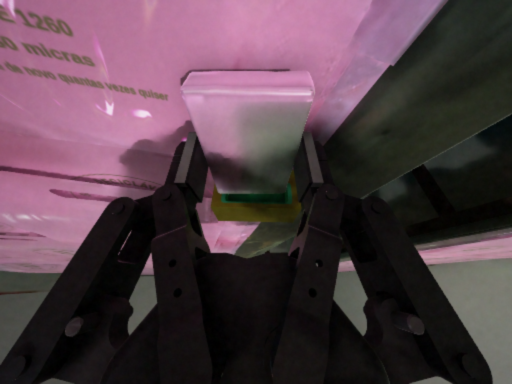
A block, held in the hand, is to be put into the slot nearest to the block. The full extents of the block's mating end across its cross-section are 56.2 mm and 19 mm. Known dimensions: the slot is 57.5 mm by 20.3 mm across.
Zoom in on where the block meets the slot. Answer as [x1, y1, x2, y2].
[180, 80, 350, 250]
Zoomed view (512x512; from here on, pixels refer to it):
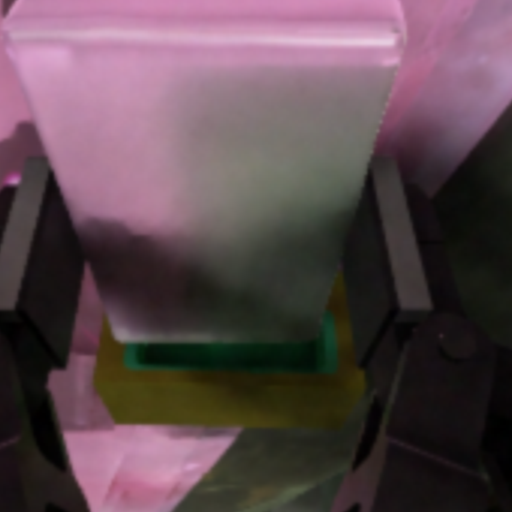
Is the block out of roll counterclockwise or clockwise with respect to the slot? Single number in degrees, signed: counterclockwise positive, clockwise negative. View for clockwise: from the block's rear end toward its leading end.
1
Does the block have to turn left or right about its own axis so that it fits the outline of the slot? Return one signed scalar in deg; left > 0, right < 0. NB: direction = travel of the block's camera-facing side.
1
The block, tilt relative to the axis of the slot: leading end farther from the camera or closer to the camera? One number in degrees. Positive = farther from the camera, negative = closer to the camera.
-3
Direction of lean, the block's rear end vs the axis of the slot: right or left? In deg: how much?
left, 1 deg
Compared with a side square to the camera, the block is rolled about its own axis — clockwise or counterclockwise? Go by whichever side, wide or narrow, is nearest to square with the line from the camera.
clockwise
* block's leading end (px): (216, 317)
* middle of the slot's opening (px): (231, 338)
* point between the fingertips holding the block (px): (212, 198)
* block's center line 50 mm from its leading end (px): (211, 172)
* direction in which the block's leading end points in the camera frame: [0.00, 0.54, 0.84]
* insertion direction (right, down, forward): [-0.02, 0.49, 0.87]
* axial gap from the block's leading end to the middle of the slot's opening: 12.9 mm
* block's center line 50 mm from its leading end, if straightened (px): (214, 180)
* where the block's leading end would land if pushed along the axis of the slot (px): (216, 339)
